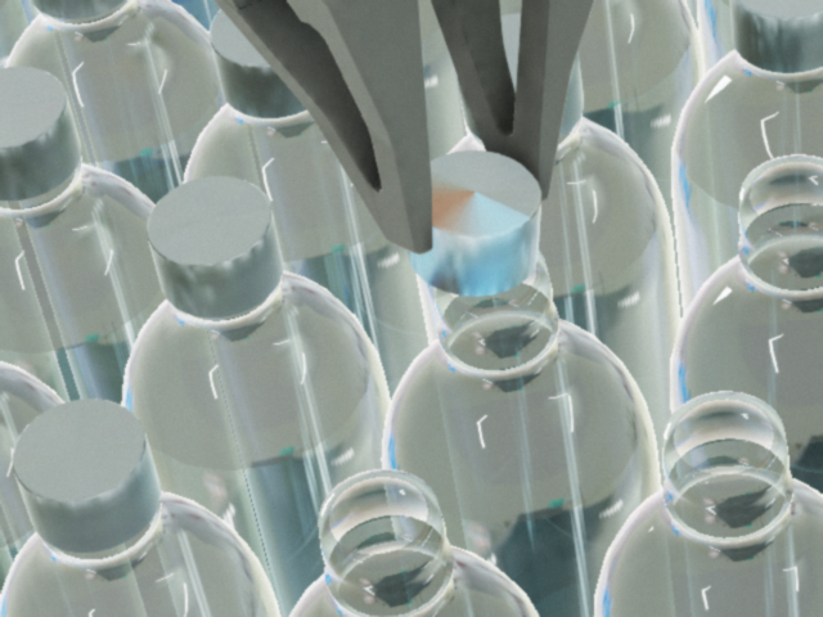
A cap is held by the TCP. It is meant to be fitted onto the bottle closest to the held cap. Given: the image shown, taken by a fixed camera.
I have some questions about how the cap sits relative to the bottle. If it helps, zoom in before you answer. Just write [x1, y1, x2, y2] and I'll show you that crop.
[370, 150, 610, 390]
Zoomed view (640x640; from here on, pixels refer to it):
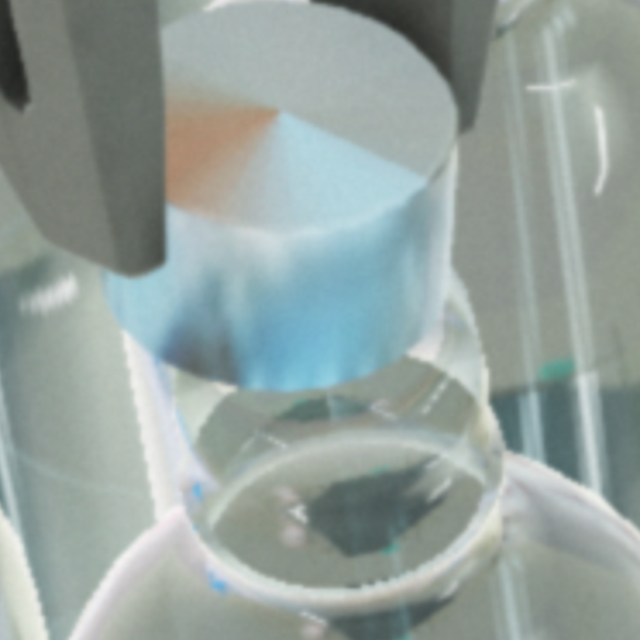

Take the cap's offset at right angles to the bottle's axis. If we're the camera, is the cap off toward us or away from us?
away from us

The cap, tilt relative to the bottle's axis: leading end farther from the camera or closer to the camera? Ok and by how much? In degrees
2° closer

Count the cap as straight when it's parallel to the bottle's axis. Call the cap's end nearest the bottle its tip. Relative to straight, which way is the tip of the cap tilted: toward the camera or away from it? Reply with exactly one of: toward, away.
toward

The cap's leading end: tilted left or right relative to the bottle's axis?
left

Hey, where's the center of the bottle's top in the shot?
[319, 329]

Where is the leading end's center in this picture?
[273, 271]

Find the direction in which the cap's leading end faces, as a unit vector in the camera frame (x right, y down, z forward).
[-0.02, 0.73, 0.69]

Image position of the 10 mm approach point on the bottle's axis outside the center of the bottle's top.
[305, 242]

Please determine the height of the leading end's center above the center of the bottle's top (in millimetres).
3.9

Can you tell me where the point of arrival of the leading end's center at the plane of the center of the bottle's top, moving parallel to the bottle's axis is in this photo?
[279, 305]
